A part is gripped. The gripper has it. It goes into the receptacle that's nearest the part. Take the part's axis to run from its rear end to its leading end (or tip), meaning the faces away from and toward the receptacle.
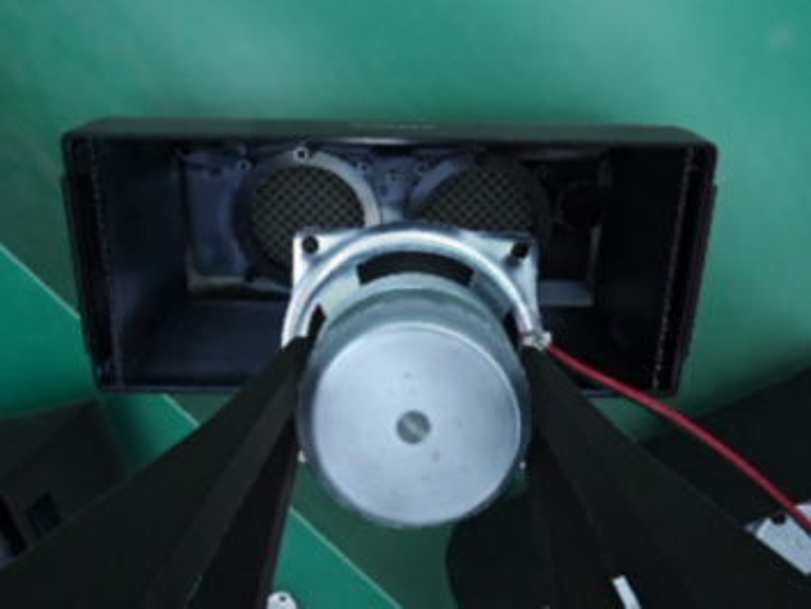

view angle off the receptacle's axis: 25 deg
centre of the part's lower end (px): (412, 344)
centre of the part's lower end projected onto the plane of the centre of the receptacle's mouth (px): (408, 277)

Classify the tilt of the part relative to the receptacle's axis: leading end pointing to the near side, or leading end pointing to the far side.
far side

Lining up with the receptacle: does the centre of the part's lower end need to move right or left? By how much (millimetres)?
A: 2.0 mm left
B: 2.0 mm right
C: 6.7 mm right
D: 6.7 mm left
D
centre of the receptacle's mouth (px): (389, 274)
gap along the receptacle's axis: 40.0 mm
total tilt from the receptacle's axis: 9 deg
